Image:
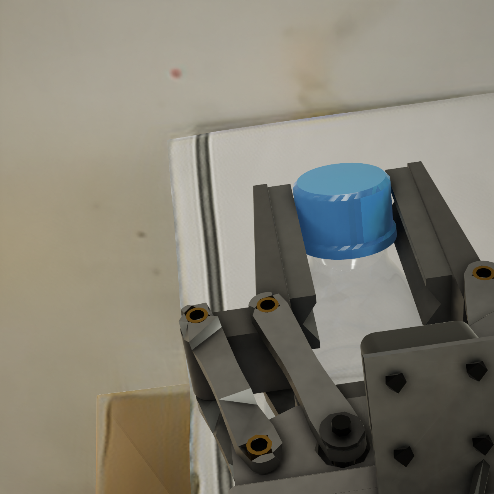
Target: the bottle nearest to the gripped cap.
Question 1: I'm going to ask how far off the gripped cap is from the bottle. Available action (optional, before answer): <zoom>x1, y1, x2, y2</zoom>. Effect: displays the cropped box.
<zoom>240, 120, 440, 320</zoom>
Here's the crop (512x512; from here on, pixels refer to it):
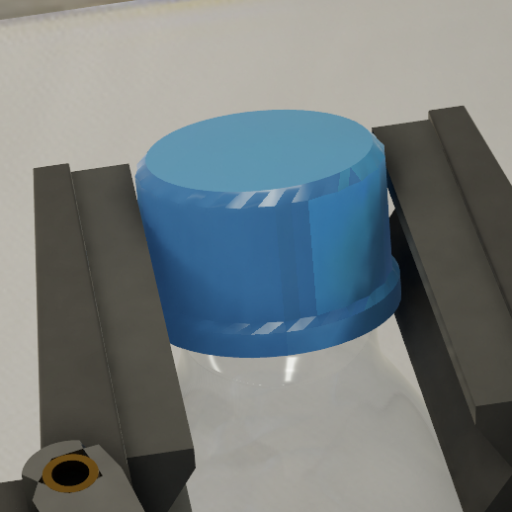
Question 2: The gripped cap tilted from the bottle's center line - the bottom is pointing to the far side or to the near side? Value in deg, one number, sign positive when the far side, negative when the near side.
-22
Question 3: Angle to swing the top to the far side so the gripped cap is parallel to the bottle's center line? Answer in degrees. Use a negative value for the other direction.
-22
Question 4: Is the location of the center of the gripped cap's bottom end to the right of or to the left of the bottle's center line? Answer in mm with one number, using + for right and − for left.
-0.4
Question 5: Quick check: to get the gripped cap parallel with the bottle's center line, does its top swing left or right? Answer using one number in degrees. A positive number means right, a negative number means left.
0
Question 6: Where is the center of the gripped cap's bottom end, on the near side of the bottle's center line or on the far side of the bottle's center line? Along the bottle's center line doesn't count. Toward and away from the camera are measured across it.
near side
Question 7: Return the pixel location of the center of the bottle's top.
(275, 309)
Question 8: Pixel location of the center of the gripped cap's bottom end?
(271, 302)
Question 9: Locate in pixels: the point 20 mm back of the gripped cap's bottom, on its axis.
(258, 155)
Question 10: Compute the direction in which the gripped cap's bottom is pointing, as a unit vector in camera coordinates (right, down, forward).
[0.12, 0.90, 0.41]
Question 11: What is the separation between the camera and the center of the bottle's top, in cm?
31.7 cm
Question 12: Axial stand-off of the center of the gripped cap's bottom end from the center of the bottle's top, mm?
6.7 mm
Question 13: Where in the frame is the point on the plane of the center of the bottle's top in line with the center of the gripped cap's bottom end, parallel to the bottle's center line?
(274, 337)
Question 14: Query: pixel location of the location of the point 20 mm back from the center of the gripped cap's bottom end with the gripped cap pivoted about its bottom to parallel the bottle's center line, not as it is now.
(262, 188)
